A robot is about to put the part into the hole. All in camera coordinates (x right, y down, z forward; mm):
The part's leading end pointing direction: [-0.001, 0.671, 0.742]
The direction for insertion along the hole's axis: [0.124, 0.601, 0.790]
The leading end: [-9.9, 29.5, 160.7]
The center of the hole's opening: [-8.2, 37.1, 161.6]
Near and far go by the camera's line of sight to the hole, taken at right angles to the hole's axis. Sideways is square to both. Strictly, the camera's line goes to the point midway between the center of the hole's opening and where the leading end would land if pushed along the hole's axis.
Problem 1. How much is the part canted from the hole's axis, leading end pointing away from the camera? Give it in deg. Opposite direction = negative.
-2.0
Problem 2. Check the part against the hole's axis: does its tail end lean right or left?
right
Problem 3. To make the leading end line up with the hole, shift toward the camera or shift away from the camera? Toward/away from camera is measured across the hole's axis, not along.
toward
